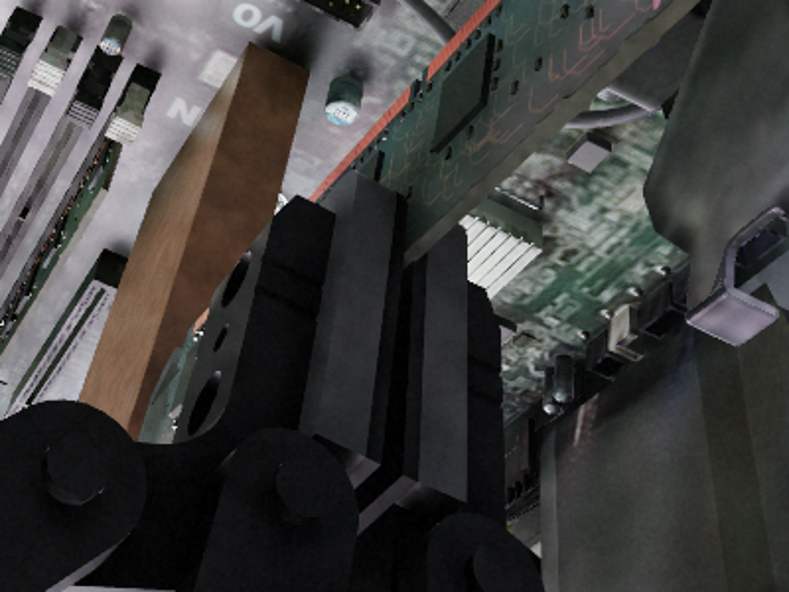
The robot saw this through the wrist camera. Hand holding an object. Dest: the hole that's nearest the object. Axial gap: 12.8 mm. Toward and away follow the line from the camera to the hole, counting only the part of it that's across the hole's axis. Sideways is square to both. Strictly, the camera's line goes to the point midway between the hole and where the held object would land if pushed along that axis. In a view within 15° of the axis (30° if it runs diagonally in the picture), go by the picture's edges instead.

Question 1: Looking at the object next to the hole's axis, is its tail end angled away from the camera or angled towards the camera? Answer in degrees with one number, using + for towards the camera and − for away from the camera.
1
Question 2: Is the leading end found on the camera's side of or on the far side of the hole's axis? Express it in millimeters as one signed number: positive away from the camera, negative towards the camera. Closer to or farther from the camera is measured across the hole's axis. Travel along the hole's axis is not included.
-1.9
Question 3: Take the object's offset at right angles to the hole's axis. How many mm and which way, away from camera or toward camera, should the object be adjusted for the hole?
1.9 mm away from the camera.
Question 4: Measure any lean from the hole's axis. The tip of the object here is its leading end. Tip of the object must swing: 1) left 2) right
2
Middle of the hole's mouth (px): (153, 448)
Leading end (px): (167, 414)
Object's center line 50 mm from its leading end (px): (317, 260)
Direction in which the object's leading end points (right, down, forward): [-0.46, 0.59, 0.66]
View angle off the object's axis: 32°
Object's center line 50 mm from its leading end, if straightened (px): (309, 244)
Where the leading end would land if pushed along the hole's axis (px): (138, 448)
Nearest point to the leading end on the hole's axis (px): (182, 413)
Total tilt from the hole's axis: 3°
